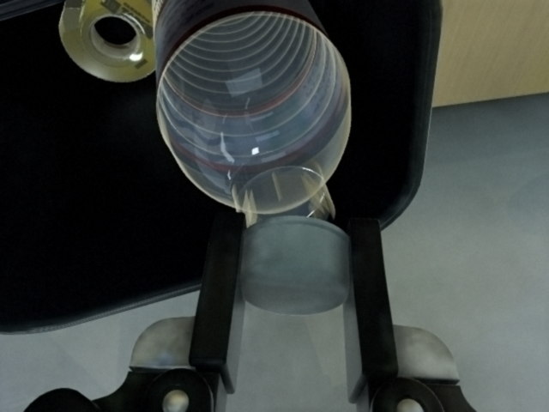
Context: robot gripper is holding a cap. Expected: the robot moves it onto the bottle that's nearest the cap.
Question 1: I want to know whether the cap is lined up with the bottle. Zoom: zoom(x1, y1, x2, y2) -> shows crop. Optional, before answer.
zoom(210, 160, 380, 330)
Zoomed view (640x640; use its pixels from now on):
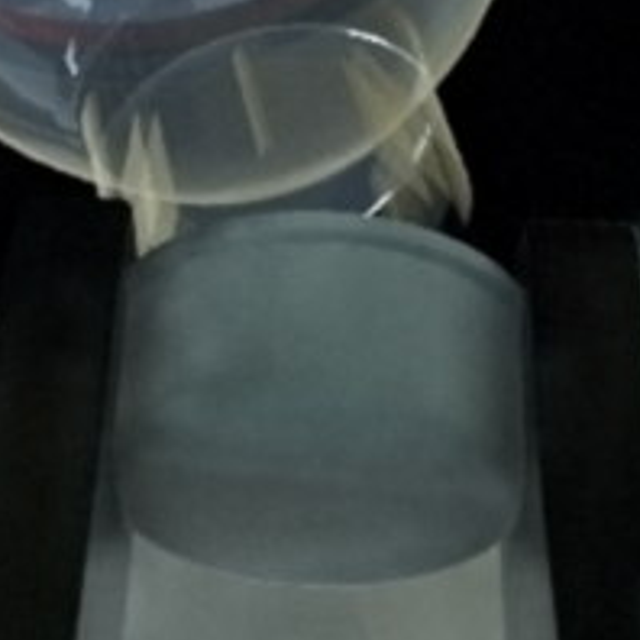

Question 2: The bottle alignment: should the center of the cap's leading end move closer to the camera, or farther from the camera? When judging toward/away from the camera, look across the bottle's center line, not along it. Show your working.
Leading end at (318, 338), bottle at (295, 244)
Gap along the axis ≈ 6.6 mm
Pushed straight on, it lands at (296, 260)
Its miss has a component of 16.0 px farther from the camera
Scale that way ≈ 8.39 px/mm
Offset = 16.0 / 8.39 = 1.9 mm
Answer: Closer

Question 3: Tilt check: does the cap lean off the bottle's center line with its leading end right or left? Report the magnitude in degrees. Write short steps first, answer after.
Leading end at (318, 338)
10 mm back along its center line: (314, 472)
If it were straight, that would be at (355, 467)
The difference has a component of 41.1 px left
At about 15.81 px/mm, that's 41.1 / 15.81 = 2.6 mm
Its rear end leans asin(2.6 / 10) = 15° that way, so its leading end points right
Answer: 15° right
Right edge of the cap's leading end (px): (539, 326)
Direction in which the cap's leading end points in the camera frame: [0.06, -0.79, 0.61]
